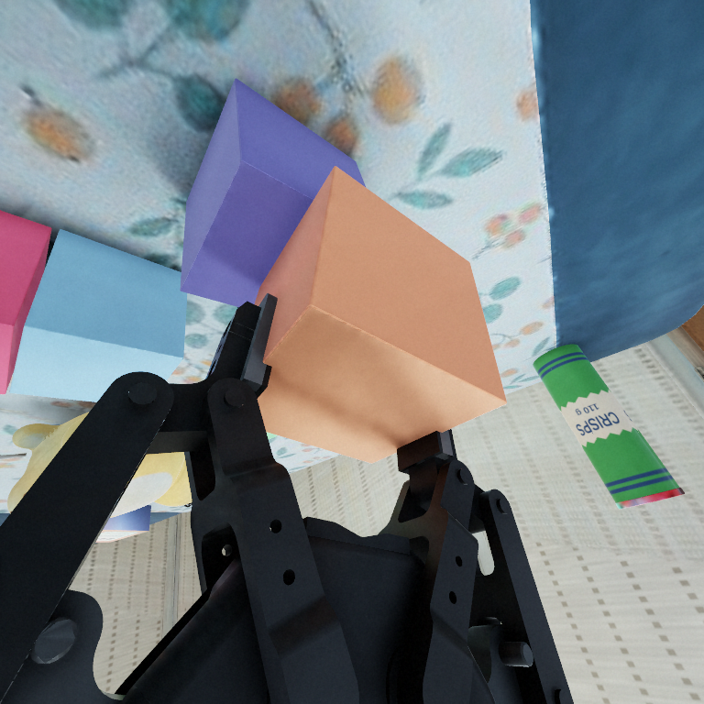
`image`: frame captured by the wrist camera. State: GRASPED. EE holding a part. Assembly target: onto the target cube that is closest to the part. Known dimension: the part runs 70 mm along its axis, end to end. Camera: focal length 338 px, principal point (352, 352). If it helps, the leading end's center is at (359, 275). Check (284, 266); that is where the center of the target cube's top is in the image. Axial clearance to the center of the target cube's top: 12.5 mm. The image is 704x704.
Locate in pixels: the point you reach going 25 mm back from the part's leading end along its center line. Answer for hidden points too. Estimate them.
(356, 314)
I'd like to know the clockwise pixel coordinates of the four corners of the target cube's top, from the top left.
(242, 159), (388, 240), (308, 327), (179, 291)
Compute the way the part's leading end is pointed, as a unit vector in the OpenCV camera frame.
[0.05, -0.79, 0.61]
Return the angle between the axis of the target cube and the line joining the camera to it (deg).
43.0
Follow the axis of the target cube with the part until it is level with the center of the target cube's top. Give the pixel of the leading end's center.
(353, 257)
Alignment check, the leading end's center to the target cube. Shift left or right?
left
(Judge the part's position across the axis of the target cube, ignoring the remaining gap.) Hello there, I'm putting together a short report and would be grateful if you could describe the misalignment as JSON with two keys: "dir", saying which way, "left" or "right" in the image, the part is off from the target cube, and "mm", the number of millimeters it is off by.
{"dir": "right", "mm": 33.0}
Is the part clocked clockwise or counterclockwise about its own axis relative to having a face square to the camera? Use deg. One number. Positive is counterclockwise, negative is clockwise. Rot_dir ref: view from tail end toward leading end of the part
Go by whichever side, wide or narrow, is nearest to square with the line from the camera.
-32.5
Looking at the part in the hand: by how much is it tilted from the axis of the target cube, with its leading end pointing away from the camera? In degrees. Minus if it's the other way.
7.6
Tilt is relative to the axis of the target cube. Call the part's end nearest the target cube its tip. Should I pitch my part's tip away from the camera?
No.
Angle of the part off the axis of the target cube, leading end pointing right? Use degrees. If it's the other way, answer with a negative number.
14.2
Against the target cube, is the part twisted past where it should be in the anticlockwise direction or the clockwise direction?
anticlockwise
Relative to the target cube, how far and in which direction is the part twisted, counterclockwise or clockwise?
It's twisted 3.6° counterclockwise.
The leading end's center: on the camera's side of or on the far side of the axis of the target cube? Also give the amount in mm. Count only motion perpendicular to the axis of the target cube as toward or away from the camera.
3.6 mm to the far side
